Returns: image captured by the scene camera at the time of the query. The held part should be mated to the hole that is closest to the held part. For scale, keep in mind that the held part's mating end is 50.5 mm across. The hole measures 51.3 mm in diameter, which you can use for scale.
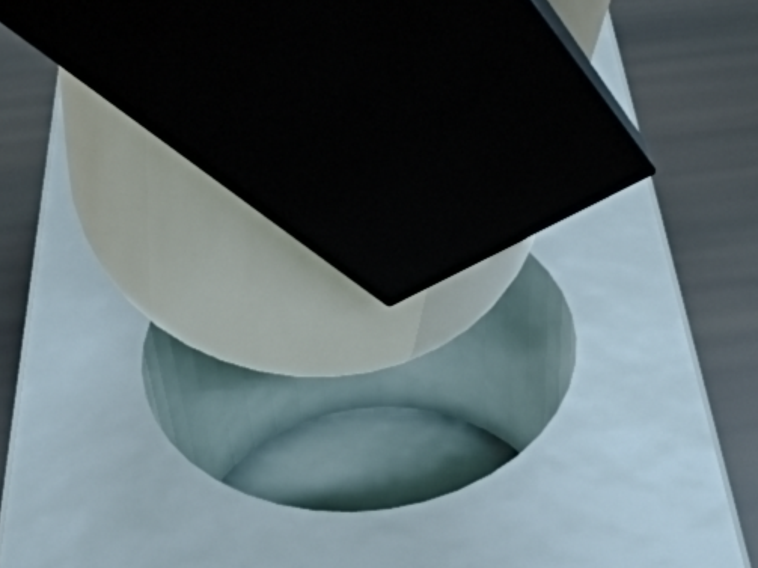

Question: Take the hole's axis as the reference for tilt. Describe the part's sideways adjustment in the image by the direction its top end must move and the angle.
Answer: Left, 8°

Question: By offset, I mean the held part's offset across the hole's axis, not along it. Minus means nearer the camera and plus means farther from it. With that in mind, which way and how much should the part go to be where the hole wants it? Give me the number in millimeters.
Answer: -2 mm

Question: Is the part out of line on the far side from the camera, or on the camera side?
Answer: On the far side from the camera, 2 mm.

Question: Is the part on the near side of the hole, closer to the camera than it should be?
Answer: No

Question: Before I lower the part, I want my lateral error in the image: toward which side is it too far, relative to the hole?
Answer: The left.

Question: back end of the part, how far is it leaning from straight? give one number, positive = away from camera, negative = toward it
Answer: -13°

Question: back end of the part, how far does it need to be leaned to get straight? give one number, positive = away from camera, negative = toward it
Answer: +13°

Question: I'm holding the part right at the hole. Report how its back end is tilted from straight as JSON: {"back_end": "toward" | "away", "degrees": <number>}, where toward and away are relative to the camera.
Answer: {"back_end": "toward", "degrees": 13}
